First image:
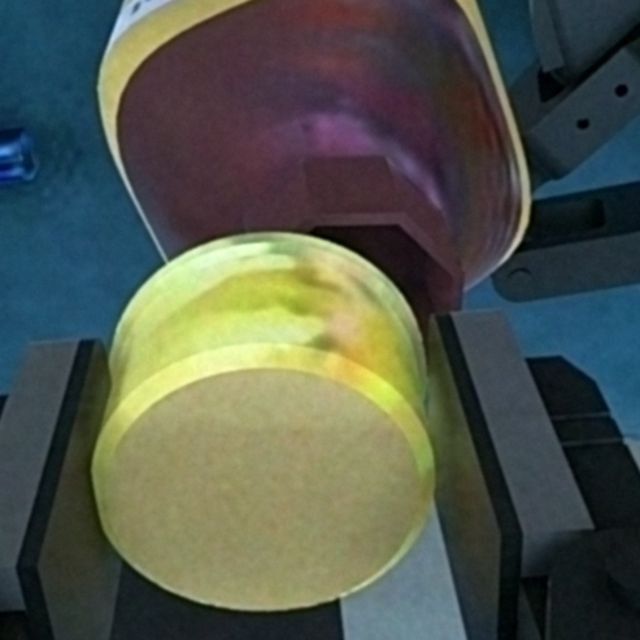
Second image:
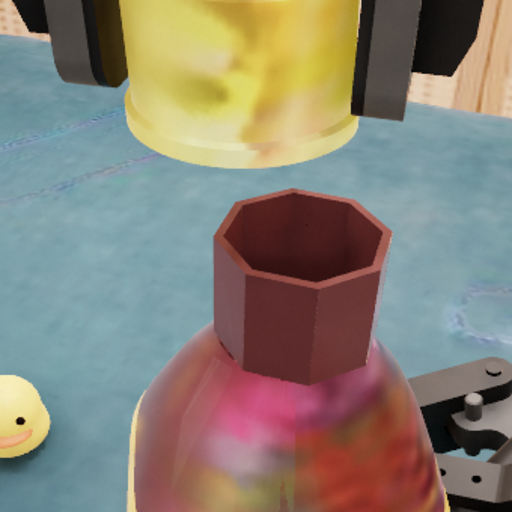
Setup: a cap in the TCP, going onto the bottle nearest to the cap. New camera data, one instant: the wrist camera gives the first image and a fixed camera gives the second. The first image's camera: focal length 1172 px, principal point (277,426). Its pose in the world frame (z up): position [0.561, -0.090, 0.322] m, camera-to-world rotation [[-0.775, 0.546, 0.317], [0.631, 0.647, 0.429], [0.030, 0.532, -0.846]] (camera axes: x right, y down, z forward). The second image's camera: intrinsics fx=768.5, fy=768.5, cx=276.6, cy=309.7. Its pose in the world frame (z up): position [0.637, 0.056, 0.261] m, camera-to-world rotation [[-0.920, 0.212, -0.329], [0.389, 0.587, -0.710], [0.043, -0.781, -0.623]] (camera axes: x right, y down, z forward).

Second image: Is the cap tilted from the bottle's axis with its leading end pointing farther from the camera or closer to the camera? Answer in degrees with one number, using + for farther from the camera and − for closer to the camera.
0.6
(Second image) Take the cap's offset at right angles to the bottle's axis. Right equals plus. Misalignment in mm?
-9.9 mm
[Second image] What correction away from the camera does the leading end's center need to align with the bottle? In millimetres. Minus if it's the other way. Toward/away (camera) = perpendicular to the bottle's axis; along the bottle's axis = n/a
-4.5
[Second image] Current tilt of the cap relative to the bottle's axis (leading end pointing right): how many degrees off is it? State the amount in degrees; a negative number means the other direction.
1.2
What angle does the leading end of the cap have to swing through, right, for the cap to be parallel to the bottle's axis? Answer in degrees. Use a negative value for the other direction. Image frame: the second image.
-1.2
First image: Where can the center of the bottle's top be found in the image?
(354,315)
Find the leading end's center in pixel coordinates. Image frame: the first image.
(267,371)
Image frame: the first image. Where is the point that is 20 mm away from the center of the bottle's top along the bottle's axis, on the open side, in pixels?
(371,401)
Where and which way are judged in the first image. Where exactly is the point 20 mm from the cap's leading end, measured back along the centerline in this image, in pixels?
(268,481)
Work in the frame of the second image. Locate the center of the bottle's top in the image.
(304,233)
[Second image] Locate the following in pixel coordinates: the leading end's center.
(243,117)
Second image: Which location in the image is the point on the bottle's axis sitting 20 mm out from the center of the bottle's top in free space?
(314,111)
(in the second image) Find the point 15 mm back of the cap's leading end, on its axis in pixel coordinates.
(242,11)
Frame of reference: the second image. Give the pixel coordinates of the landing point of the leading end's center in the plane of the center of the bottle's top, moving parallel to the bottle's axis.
(241,215)
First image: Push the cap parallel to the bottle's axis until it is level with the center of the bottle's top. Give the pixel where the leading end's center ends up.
(264,303)
